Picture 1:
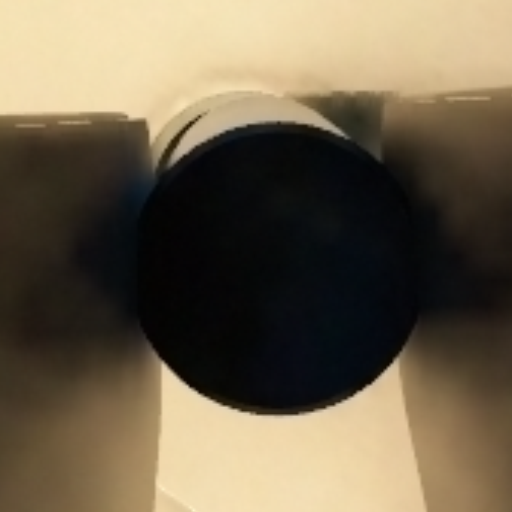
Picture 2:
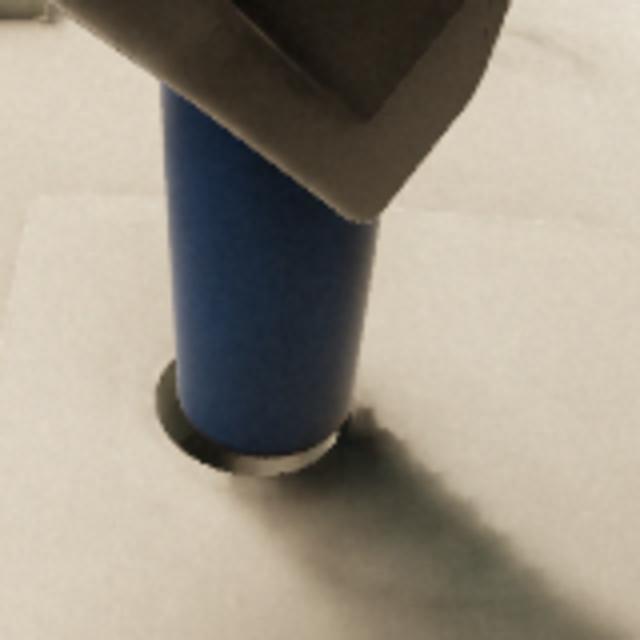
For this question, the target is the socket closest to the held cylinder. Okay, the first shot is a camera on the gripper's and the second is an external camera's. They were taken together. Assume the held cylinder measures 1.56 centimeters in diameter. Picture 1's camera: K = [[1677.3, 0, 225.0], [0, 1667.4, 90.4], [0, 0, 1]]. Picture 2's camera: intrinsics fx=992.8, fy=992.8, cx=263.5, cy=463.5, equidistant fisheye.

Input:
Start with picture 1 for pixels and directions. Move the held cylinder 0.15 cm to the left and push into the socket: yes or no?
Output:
No. Tilt the held cylinder's tail end 5.7 degrees toward the top of the picture, pivoting on its leading end. Then make that move, and slide it straight in.
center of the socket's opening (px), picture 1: (243, 194)
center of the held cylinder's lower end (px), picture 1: (262, 190)
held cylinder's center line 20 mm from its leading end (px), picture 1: (267, 215)
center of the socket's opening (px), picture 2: (250, 400)
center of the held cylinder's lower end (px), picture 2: (265, 389)
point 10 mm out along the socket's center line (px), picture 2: (260, 320)
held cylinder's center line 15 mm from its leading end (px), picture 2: (271, 269)
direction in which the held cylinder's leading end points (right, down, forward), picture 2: [-0.03, 0.56, 0.83]
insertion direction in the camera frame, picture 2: [-0.09, 0.62, 0.78]
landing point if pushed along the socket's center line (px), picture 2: (262, 409)
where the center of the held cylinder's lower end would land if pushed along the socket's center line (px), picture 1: (262, 191)
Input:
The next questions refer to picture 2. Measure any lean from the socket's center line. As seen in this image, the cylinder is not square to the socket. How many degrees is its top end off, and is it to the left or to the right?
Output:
3.4 degrees, to the left
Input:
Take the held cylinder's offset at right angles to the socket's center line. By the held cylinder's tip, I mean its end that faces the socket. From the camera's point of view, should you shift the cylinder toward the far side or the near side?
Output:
The far side
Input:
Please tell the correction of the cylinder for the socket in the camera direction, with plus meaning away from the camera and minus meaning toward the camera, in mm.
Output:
+0.9 mm
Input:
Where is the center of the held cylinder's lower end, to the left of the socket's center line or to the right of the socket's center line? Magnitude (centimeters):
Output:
0.12 cm right
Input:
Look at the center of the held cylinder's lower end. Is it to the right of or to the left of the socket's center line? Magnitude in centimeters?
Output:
0.12 cm right
